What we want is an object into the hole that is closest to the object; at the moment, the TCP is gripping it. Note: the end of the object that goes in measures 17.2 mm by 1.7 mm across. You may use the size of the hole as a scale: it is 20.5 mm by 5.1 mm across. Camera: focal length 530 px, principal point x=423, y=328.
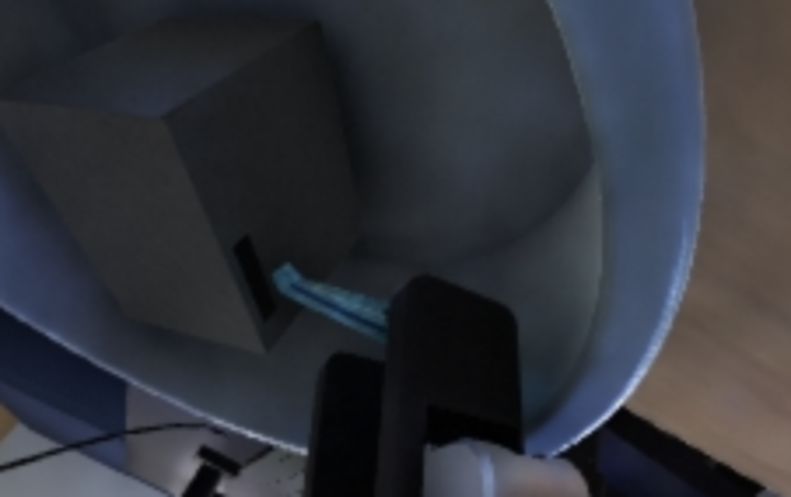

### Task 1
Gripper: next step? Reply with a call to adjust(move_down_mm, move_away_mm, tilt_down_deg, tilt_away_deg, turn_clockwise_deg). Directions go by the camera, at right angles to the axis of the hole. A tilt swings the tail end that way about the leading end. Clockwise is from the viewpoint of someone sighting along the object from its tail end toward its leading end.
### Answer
adjust(1.7, -1.8, -10, -1, -4)
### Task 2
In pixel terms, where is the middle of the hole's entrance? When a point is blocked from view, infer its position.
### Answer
x=256, y=280
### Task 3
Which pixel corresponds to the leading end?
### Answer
x=274, y=276
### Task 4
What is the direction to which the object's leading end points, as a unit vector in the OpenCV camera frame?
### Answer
[-0.88, -0.37, 0.30]
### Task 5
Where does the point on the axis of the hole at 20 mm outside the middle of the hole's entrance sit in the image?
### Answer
x=340, y=299
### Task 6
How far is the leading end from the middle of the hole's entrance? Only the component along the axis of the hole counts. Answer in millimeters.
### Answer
2.8 mm
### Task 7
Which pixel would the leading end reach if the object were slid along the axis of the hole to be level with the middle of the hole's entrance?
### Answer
x=263, y=273
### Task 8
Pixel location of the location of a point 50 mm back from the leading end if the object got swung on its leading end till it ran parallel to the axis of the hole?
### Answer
x=507, y=325
